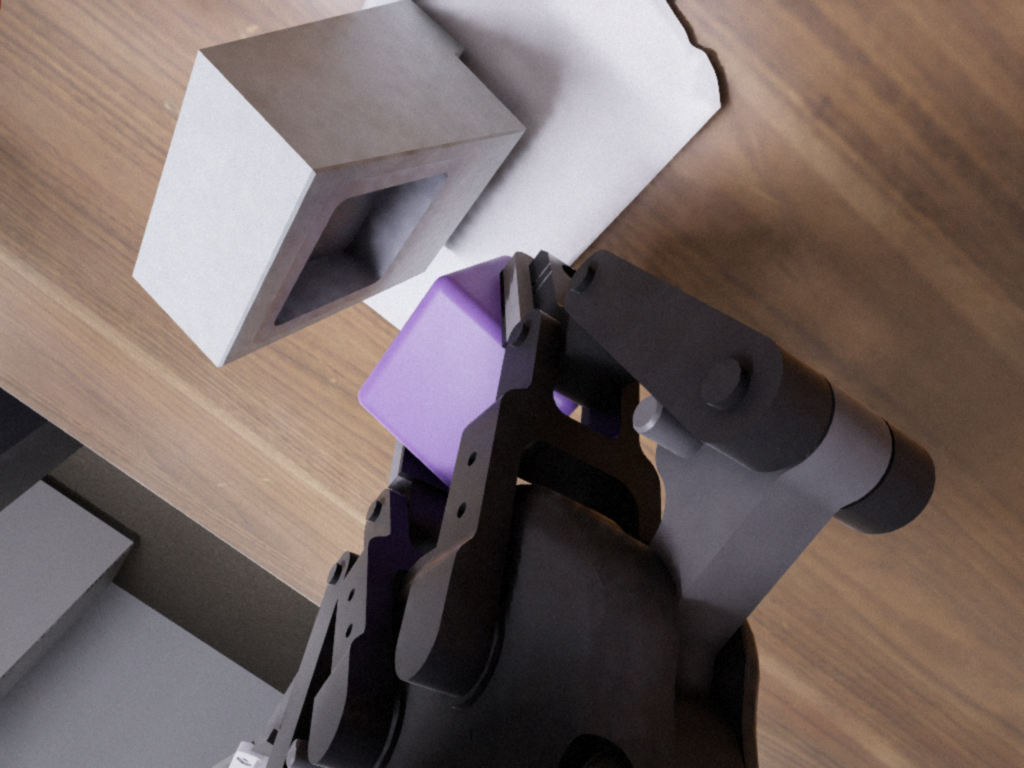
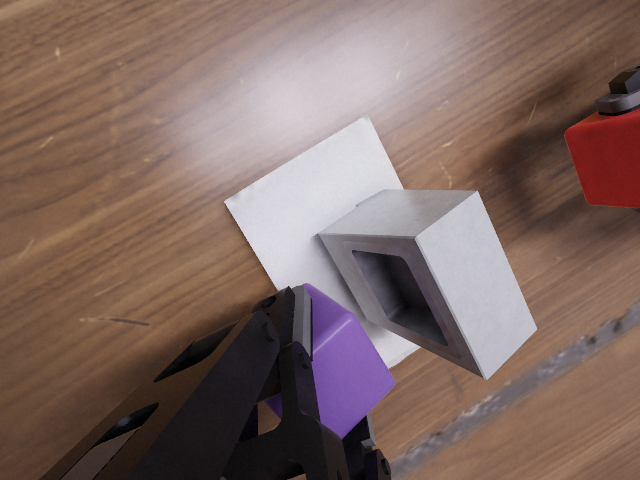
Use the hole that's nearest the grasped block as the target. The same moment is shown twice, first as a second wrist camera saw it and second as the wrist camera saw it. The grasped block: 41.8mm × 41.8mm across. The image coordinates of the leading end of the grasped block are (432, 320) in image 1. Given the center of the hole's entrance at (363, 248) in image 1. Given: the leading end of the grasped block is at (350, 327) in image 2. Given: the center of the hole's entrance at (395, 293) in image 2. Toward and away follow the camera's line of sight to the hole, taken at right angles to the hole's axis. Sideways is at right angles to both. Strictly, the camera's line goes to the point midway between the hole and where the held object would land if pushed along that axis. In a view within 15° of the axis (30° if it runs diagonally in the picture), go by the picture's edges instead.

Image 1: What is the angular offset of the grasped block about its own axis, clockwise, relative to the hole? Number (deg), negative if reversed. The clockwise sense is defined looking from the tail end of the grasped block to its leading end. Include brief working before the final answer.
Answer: Across its leading end, its midline runs from (393, 374) to (475, 260)
Matched to the hole, that would run from (400, 369) to (468, 263)
So it's rolled about 10° clockwise
=> 10
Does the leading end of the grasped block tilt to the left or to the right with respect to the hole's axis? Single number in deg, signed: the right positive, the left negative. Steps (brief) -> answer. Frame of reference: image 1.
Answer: Leading end at (432, 320)
20 mm back along its center line: (489, 372)
If it were straight, that would be at (485, 376)
The difference has a component of 5.2 px to the right
At about 3.9 px/mm, that's 5.2 / 3.9 = 1.3 mm
Its tail end leans asin(1.3 / 20) = 4° that way, so its leading end points to the left
=> -4
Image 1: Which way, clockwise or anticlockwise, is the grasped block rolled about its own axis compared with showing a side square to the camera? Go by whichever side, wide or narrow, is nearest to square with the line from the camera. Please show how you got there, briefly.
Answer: Across its leading end, its midline runs from (393, 374) to (475, 260)
Square to the camera, that would run from (378, 378) to (485, 262)
So it's rolled about 28° anticlockwise
=> anticlockwise
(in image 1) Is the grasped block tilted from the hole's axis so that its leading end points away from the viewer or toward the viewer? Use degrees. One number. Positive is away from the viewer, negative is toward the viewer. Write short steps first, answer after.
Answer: If it were straight, the grasped block would be seen about 79° from end-on
It's seen about 77° from end-on
Its tail end leans 79 - 77 = 2° toward the viewer, so its leading end points away from the viewer
=> 2
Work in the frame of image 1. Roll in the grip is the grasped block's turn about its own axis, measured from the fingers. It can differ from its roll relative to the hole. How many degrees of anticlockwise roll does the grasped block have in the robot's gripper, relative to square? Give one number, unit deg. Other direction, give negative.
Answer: -1
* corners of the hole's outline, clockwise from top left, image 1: (339, 200), (451, 171), (379, 280), (270, 329)
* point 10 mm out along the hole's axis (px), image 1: (389, 276)
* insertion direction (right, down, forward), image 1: [-0.69, -0.72, 0.03]
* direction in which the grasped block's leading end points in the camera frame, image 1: [-0.74, -0.67, 0.07]
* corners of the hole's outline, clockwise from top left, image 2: (350, 249), (403, 256), (450, 348), (389, 320)
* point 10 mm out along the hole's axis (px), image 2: (378, 307)
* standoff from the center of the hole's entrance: 25.8 mm
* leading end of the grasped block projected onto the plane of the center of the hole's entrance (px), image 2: (394, 293)
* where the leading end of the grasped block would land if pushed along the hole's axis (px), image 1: (364, 248)
